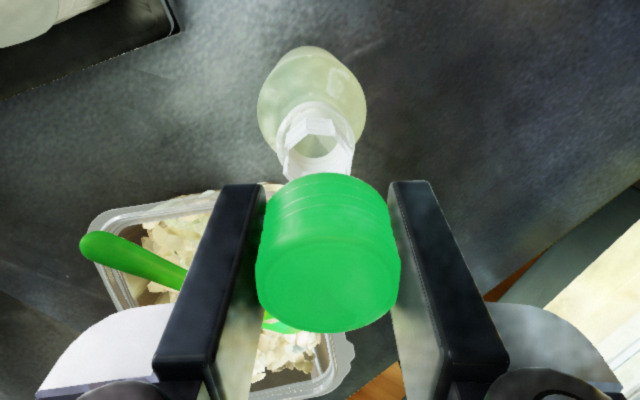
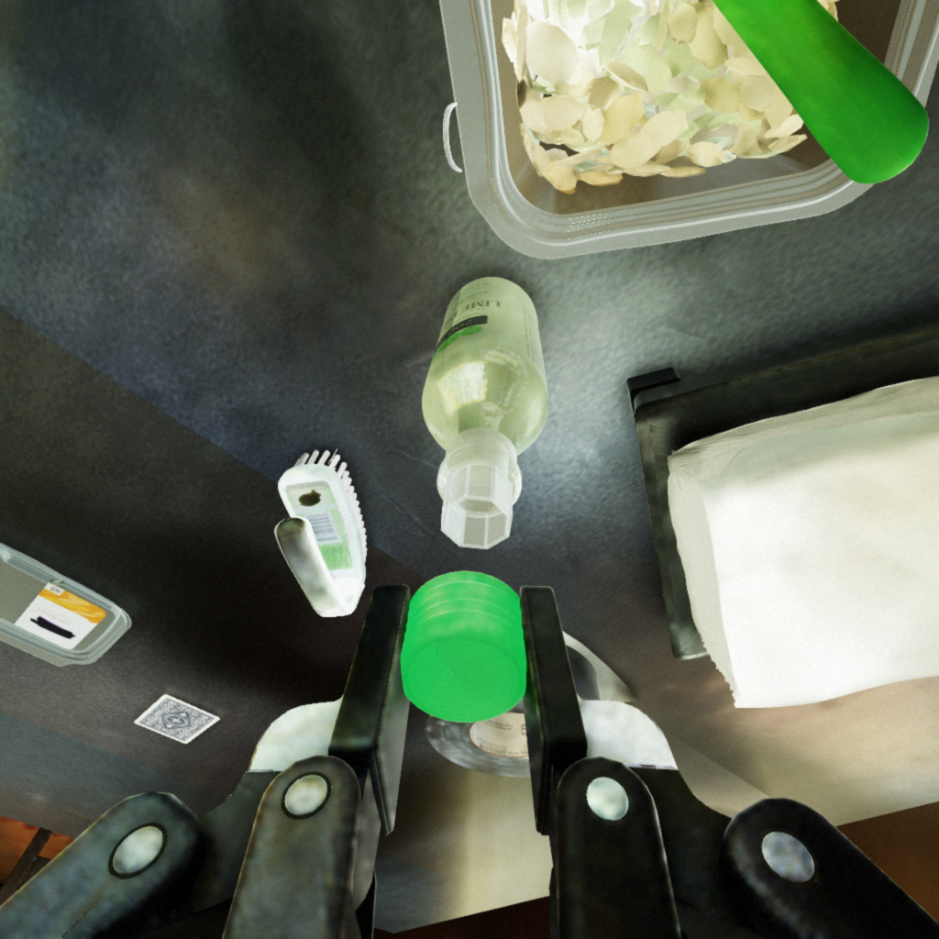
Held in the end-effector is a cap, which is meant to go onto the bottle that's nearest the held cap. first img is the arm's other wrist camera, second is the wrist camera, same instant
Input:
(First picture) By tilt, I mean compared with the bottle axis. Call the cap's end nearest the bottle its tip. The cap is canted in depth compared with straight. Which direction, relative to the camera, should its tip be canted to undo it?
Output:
Away from the camera

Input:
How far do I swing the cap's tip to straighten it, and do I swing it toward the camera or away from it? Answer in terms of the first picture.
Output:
9°, away from the camera

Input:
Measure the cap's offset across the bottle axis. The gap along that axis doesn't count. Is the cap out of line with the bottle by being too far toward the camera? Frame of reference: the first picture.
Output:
No

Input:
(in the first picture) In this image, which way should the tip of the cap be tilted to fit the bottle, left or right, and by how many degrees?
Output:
Left, 3 degrees

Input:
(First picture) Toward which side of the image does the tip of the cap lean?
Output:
Right
